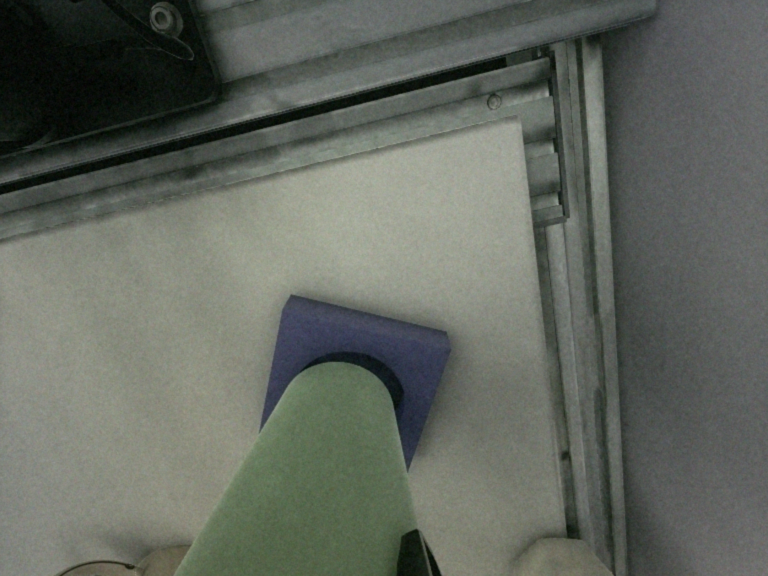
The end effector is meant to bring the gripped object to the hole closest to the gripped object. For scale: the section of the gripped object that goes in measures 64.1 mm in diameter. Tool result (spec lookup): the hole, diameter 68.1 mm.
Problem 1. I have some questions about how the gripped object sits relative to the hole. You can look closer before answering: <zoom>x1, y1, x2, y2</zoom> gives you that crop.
<zoom>160, 216, 520, 576</zoom>
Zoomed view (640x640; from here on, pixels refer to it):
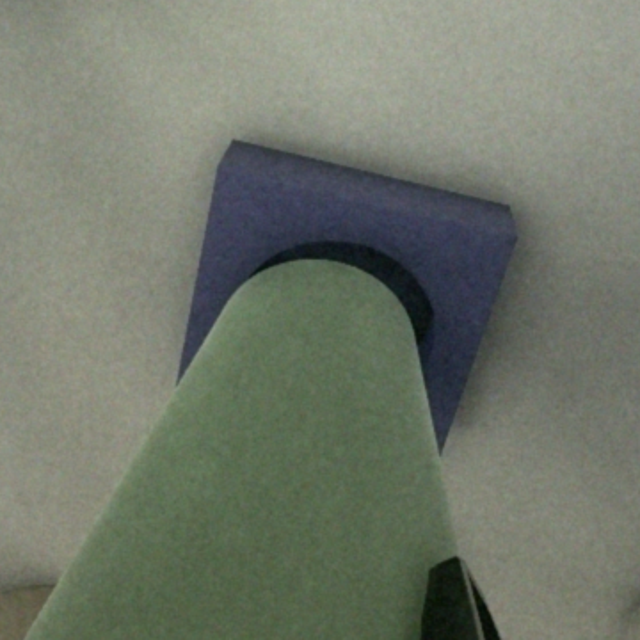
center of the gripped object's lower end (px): x=317, y=341
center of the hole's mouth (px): x=333, y=330
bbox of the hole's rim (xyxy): [232, 240, 434, 411]
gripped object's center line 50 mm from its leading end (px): x=295, y=464
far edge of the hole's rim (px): x=320, y=410
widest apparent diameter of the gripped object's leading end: 194 px
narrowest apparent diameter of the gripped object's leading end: 161 px
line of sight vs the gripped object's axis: 36.6°
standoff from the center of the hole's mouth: 17.8 mm
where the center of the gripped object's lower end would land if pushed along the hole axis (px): x=322, y=309

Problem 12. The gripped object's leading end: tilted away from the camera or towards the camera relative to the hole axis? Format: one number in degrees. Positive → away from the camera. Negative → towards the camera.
0.0

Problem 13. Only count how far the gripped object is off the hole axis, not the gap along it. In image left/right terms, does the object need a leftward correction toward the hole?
No

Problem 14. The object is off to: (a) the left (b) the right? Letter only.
a

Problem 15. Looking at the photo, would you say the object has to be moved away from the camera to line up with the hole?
Yes

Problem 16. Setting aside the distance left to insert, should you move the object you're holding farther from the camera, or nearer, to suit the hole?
Farther

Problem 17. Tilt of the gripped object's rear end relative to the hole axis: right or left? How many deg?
right, 0.1°
